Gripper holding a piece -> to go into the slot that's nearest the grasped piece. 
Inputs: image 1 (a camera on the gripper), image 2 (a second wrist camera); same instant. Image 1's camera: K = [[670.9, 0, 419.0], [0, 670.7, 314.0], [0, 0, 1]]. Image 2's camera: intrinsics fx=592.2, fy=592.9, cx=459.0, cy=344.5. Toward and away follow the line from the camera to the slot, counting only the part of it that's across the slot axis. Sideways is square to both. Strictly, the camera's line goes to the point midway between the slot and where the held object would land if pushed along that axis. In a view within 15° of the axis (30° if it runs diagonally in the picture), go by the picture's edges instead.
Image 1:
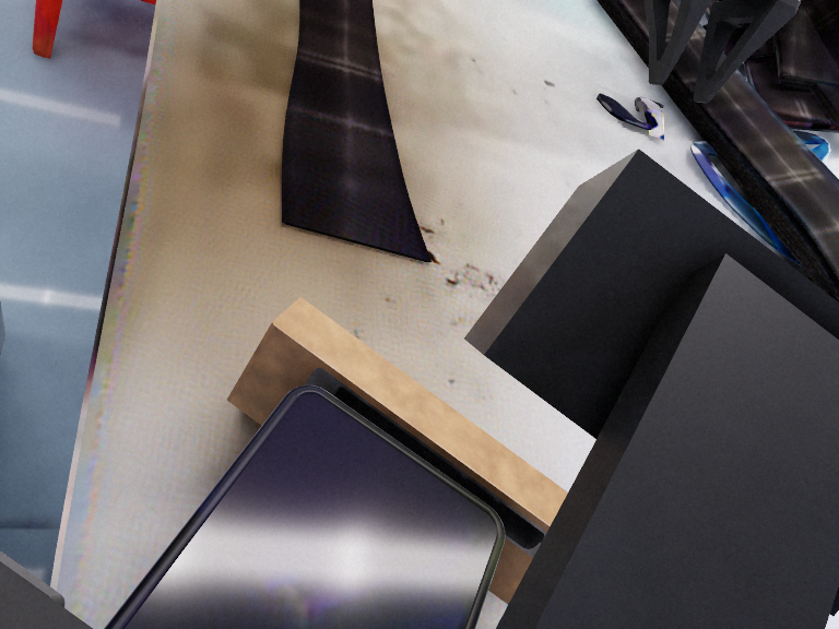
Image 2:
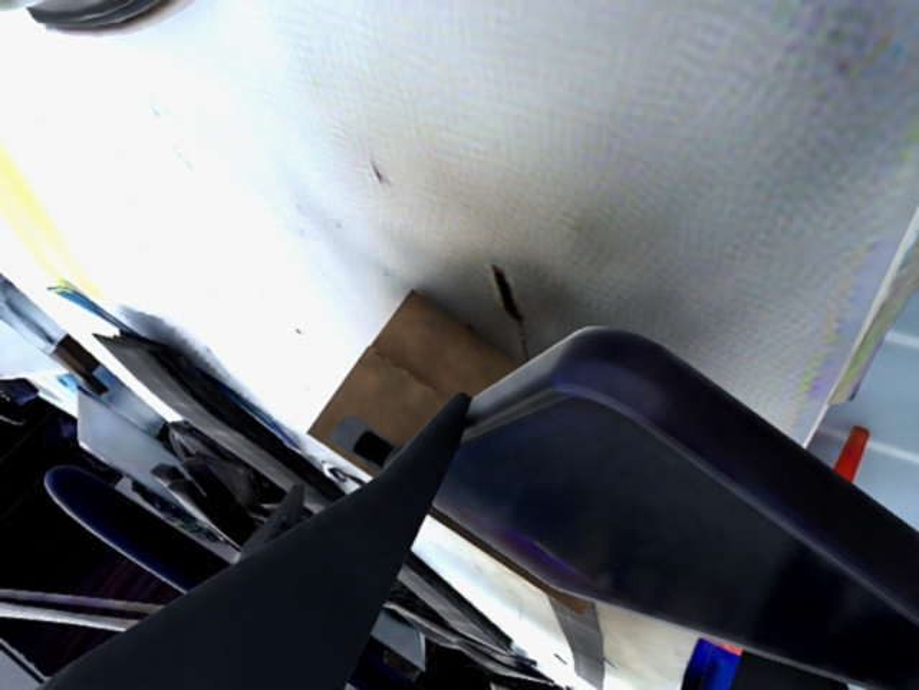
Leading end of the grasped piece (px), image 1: (404, 452)
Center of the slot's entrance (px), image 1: (435, 469)
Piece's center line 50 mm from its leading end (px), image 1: (325, 598)
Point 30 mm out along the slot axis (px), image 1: (405, 537)
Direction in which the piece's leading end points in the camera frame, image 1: [0.37, -0.58, 0.73]
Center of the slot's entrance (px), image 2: (448, 500)
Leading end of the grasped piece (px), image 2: (474, 519)
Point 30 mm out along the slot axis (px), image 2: (462, 518)
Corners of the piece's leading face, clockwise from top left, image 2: (401, 454), (558, 563), (547, 584), (388, 474)
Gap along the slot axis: 2.9 mm
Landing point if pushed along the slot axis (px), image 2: (473, 517)
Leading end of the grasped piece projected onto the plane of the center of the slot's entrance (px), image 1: (406, 447)
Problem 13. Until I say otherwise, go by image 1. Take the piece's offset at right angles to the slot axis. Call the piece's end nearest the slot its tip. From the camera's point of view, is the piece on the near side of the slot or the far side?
The near side.
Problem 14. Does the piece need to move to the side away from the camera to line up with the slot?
Yes
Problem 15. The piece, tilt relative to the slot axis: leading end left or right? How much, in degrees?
Right, 1 deg
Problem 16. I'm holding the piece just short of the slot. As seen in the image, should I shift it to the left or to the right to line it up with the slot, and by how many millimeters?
To the right, 10.8 mm
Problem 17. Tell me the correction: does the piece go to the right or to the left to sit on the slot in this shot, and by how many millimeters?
To the right, 10.8 millimeters
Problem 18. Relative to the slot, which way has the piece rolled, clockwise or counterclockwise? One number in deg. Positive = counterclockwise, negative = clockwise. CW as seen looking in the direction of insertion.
-1
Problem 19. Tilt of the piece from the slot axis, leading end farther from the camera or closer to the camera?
Closer
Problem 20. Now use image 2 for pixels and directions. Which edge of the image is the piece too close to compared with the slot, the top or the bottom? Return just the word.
bottom
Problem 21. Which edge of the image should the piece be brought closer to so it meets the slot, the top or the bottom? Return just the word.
top
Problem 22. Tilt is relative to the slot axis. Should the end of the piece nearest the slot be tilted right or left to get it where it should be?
right
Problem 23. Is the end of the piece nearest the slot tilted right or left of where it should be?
left
